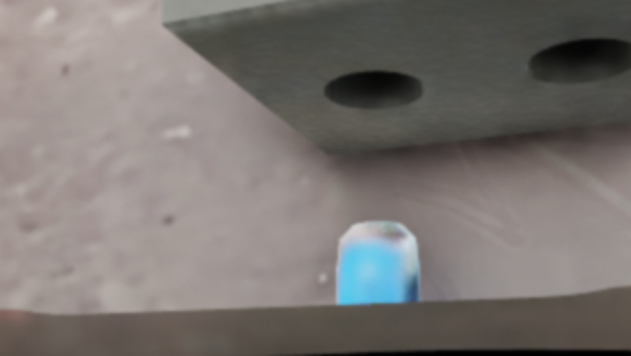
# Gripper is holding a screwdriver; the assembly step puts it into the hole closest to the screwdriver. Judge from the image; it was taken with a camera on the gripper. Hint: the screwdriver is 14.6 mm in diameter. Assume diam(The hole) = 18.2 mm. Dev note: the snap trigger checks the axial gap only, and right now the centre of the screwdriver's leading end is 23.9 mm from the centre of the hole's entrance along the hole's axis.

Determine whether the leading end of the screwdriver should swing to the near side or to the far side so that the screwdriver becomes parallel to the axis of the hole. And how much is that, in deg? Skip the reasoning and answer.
far side, 1°
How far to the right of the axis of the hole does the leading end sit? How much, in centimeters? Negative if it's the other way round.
+0.03
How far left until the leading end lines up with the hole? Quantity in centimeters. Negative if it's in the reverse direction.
+0.03
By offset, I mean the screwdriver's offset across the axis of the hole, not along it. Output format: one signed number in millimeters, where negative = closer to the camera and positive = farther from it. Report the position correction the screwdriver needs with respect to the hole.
-2.1
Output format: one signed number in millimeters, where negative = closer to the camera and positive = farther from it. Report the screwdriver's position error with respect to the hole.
2.1
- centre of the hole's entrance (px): (374, 91)
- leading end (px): (377, 223)
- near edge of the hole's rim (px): (374, 70)
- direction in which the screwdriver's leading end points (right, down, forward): [0.00, -0.99, 0.16]
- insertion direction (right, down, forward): [0.00, -0.98, 0.18]
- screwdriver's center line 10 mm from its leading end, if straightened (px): (378, 279)
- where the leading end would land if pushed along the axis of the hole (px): (376, 95)
